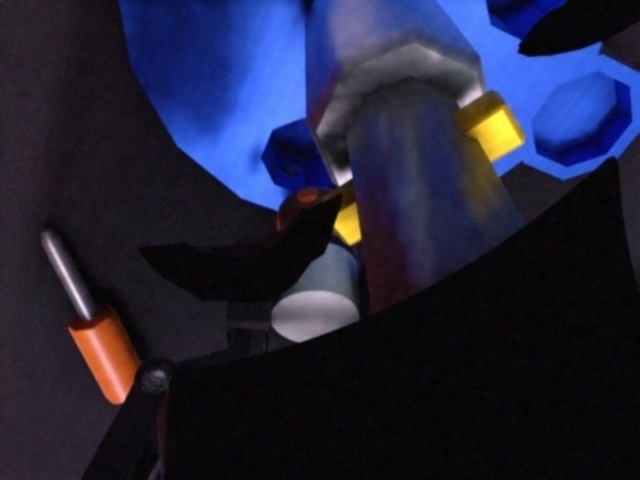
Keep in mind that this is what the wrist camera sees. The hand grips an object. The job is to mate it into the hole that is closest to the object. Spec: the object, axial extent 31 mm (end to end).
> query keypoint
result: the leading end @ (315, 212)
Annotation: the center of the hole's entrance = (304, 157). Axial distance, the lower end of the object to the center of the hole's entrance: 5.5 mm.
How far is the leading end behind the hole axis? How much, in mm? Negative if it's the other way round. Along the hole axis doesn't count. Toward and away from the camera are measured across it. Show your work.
Leading end at (315, 212), hole at (304, 157)
Gap along the axis ≈ 5.5 mm
Pushed straight in, it lands at (315, 200)
Its miss has a component of 42.3 px away from the viewer
Scale that way ≈ 3.67 px/mm
Offset = 42.3 / 3.67 = 11.5 mm
Answer: 11.5
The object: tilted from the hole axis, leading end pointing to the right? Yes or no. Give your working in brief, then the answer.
Leading end at (315, 212)
30 mm back along its center line: (315, 315)
If it were straight, that would be at (318, 296)
The difference has a component of 4.0 px to the left
At about 5.08 px/mm, that's 4.0 / 5.08 = 0.8 mm
Its back end leans asin(0.8 / 30) = 2° that way, so its leading end points to the right
Answer: yes
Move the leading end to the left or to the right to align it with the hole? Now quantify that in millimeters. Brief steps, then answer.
Leading end at (315, 212), hole at (304, 157)
Gap along the axis ≈ 5.5 mm
Pushed straight in, it lands at (315, 200)
Its miss has a component of 10.1 px to the right
Scale that way ≈ 4.2 px/mm
Offset = 10.1 / 4.2 = 2.4 mm
Answer: 2.4 mm left
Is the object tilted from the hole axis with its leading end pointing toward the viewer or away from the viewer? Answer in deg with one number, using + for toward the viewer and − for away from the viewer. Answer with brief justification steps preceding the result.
Leading end at (315, 212)
30 mm back along its center line: (315, 315)
If it were straight, that would be at (318, 296)
The difference has a component of 20.5 px away from the viewer
At about 3.78 px/mm, that's 20.5 / 3.78 = 5.4 mm
Its back end leans asin(5.4 / 30) = 10° that way, so its leading end points toward the viewer
Answer: 10
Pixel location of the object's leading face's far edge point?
(316, 238)
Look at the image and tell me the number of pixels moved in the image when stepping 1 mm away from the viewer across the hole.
3.9
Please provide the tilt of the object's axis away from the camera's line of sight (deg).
43
